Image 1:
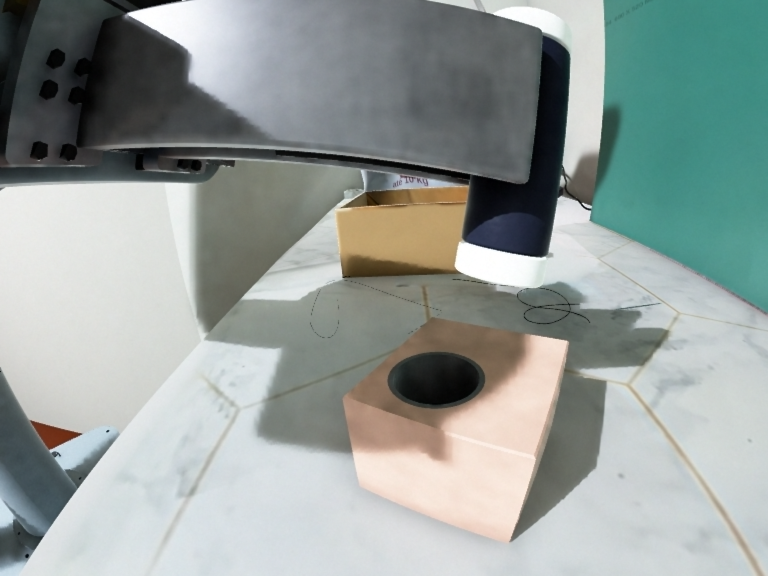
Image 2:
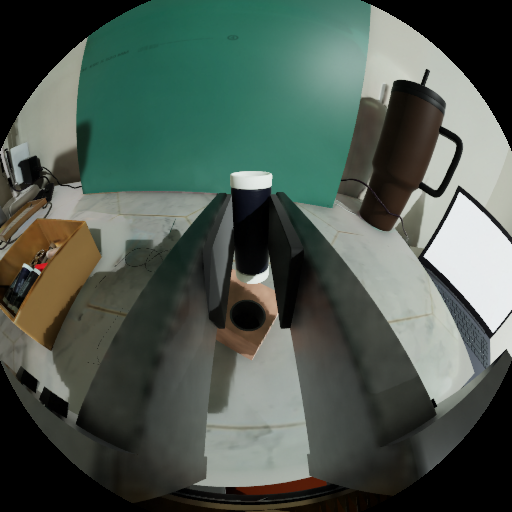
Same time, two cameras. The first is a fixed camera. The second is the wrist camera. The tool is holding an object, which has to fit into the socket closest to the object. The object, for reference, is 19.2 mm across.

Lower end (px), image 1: (498, 276)
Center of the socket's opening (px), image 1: (436, 377)
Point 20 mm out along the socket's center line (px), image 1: (435, 300)
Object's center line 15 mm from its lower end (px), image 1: (511, 206)
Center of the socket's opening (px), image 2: (247, 314)
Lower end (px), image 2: (252, 273)
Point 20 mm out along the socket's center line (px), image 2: (251, 298)
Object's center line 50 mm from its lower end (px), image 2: (251, 187)
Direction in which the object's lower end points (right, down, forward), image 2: [0.00, 0.85, 0.53]
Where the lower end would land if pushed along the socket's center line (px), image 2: (247, 297)
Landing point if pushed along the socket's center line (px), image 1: (493, 372)
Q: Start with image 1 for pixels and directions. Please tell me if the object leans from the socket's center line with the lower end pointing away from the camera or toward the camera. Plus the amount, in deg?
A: Toward, 9 degrees
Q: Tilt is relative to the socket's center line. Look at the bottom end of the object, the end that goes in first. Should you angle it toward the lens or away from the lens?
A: away
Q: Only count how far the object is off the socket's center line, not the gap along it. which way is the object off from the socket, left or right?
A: right
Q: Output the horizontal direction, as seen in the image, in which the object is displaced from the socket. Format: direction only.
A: right
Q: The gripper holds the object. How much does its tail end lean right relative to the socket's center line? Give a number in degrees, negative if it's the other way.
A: +10
